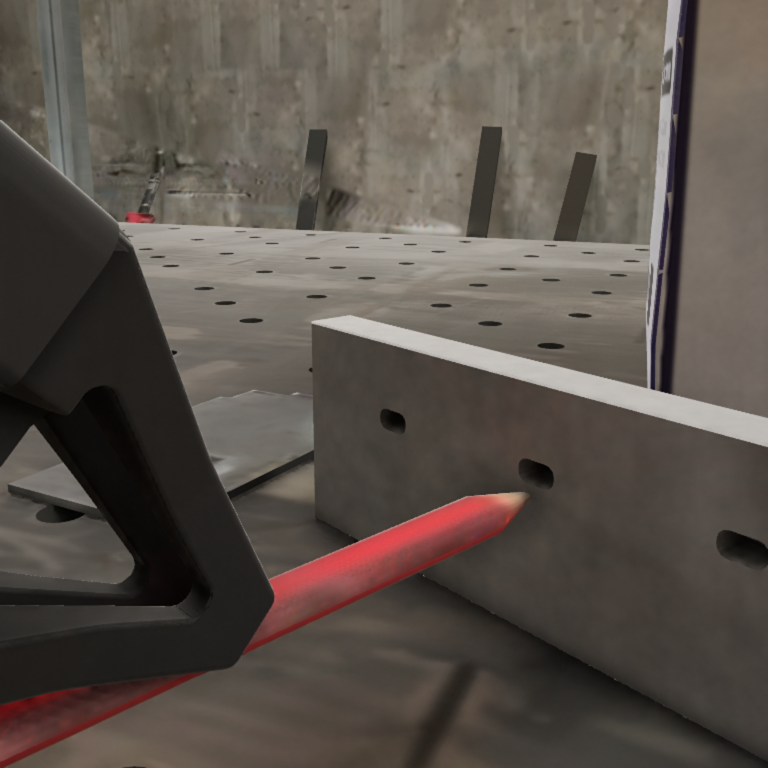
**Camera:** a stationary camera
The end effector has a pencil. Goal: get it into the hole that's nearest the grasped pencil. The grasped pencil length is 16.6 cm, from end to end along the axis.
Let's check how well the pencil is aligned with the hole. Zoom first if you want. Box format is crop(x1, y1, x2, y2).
crop(420, 370, 590, 540)
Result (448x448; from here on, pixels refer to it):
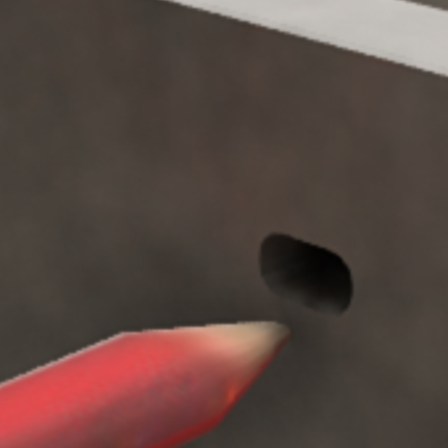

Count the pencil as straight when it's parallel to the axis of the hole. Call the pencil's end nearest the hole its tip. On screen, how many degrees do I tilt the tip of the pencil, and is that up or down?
2.6°, down

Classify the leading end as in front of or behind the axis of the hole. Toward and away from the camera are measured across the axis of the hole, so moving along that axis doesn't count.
Behind

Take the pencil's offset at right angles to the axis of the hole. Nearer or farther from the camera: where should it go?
nearer

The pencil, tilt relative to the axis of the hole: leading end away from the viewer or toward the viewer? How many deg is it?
0.0°

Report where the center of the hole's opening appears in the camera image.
(305, 274)

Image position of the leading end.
(279, 330)

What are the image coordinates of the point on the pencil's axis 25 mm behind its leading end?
(80, 418)

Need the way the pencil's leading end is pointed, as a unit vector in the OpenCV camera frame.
[0.75, -0.21, 0.63]

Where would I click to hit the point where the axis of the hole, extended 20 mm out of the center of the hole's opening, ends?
(146, 329)

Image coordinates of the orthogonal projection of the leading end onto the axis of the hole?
(282, 282)

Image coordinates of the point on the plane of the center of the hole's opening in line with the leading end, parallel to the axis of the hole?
(301, 322)
